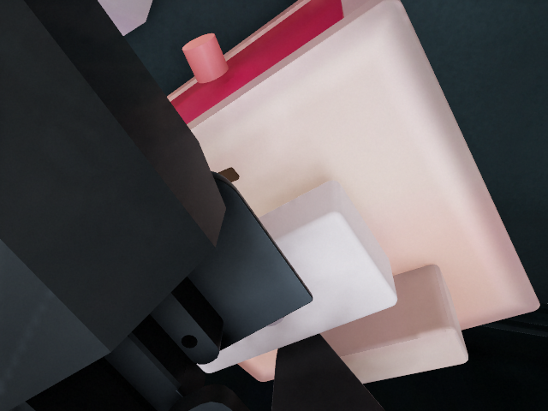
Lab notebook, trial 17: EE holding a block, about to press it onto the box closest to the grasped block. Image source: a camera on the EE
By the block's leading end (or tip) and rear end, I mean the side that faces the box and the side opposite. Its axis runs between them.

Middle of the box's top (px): [302, 263]
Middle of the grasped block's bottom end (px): [269, 264]
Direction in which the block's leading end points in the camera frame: [0.10, -0.51, 0.85]
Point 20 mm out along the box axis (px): [300, 300]
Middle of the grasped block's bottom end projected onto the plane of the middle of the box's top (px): [274, 230]

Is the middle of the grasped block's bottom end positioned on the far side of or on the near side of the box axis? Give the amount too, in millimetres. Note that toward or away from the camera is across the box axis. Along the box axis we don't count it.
17 mm to the near side

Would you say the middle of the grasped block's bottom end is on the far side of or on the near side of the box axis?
Near side

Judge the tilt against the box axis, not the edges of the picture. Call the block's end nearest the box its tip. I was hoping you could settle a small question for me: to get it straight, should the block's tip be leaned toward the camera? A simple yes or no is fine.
Yes
